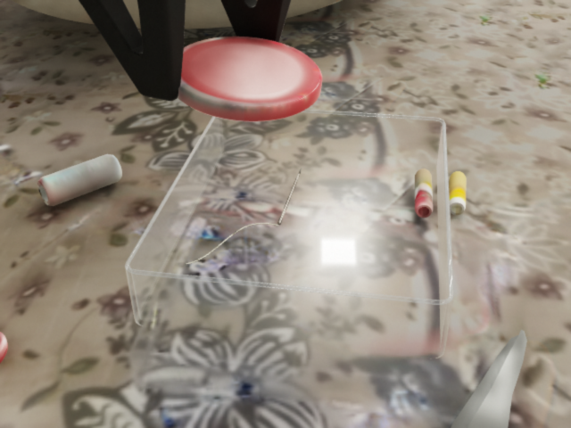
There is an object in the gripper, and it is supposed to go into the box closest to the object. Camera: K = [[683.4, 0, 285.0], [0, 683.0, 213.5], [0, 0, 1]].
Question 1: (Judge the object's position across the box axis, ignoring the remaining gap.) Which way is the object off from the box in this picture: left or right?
left
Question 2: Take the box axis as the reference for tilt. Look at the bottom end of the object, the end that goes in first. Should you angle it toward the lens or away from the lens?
toward
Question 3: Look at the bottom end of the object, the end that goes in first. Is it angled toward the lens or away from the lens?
away
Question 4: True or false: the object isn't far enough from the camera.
False
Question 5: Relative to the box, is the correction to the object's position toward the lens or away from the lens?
Toward the lens
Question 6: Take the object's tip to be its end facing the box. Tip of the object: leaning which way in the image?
Left
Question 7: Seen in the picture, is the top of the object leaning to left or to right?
right
